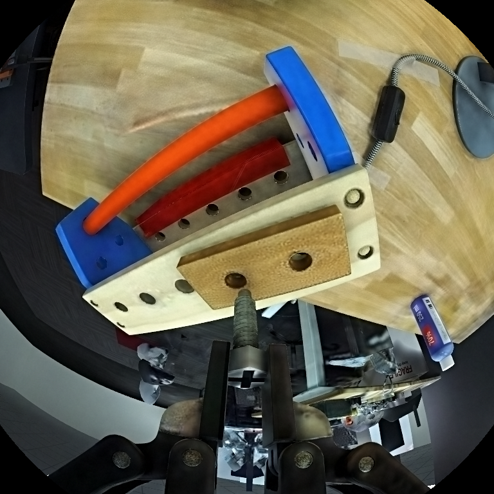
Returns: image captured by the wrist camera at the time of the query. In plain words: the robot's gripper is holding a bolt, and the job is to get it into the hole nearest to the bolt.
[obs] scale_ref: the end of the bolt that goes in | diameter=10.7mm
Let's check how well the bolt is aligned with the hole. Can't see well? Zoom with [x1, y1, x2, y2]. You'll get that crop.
[180, 240, 320, 380]
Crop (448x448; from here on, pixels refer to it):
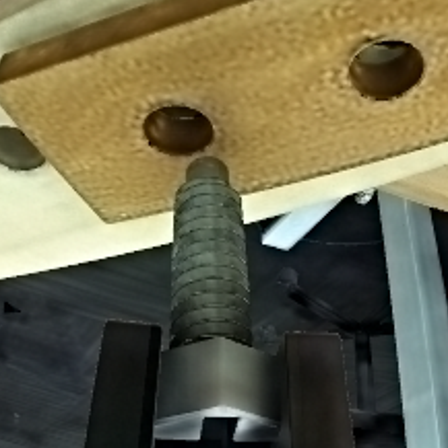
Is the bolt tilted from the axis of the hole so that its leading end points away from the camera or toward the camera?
away
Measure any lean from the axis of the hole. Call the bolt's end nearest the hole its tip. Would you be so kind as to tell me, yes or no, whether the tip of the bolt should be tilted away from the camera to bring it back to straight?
No
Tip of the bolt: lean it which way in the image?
Right
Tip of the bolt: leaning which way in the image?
Left
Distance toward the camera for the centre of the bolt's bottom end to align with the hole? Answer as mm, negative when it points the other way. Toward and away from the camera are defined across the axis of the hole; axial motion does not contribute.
+4.3
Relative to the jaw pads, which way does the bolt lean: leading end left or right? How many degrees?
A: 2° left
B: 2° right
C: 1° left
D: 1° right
A
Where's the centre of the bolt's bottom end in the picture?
(207, 171)
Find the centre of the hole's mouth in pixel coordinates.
(178, 132)
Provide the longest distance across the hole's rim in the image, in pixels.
71 px
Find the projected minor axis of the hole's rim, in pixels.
47 px
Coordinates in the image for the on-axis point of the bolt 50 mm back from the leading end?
(214, 438)
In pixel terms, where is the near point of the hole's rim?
(179, 107)
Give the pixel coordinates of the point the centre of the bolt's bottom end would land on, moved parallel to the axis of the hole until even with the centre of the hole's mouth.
(208, 151)
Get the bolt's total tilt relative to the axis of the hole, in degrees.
10°
